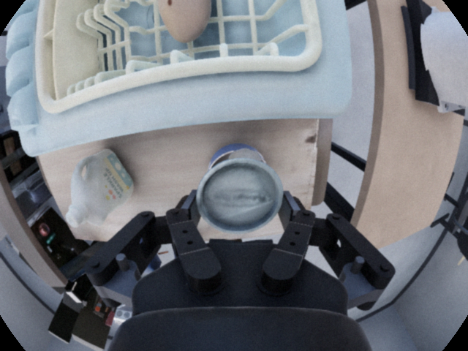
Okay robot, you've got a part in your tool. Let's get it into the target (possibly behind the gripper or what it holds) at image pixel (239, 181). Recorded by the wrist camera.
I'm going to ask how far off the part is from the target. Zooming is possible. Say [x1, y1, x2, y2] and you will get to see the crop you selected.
[160, 90, 300, 230]
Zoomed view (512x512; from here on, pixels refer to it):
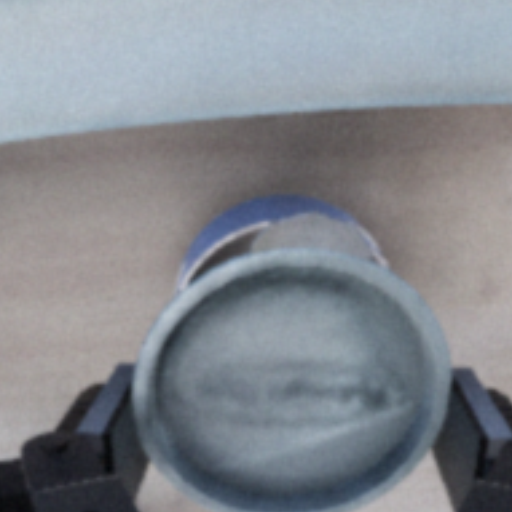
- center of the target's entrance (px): [289, 333]
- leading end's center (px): [291, 383]
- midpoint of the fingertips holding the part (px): [294, 407]
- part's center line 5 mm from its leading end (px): [293, 395]
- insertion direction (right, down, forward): [-0.06, -0.42, 0.91]
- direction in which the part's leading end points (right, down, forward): [-0.08, -0.40, 0.91]
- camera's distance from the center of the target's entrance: 17.8 cm
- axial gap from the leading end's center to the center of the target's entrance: 34.3 mm
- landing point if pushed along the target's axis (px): [279, 315]
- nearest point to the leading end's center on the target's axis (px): [303, 403]
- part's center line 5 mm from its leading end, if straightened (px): [293, 396]
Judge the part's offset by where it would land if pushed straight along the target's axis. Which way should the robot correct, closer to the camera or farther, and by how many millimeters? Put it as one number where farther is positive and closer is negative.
+5.4 mm
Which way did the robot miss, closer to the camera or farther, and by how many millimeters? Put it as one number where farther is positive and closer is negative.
-5.4 mm
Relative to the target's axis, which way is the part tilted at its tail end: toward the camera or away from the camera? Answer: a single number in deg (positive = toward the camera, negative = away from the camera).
1
